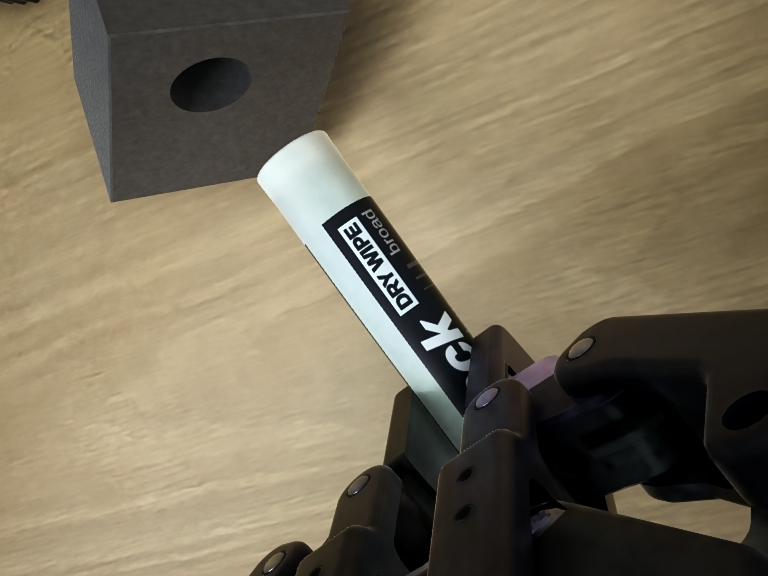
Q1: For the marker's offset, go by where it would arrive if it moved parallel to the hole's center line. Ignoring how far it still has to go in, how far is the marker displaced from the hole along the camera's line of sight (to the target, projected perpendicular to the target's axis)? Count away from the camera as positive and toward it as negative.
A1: -3.7 mm
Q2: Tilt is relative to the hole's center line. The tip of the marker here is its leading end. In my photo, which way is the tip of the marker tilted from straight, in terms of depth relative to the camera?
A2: Toward the camera
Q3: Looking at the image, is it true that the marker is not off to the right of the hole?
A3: No
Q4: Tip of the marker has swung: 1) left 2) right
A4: 1
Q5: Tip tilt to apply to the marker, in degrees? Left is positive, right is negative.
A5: -15°
